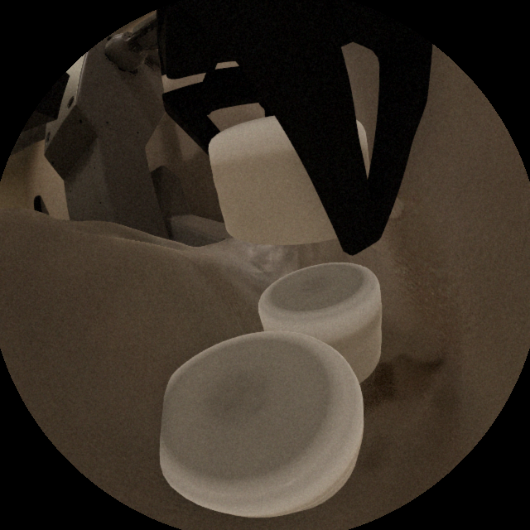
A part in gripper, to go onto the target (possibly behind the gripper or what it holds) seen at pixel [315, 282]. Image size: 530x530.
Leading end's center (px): (296, 211)
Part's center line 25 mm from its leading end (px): (287, 144)
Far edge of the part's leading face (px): (294, 195)
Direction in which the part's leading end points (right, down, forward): [0.17, 0.83, 0.54]
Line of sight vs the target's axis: 66°
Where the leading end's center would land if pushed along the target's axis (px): (315, 283)
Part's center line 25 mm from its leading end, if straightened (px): (276, 150)

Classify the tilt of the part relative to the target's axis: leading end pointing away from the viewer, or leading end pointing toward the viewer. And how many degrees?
Away, 17°

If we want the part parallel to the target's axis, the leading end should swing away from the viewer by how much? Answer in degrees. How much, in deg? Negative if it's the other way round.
-17

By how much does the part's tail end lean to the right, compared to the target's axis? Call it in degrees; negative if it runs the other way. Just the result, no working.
+9
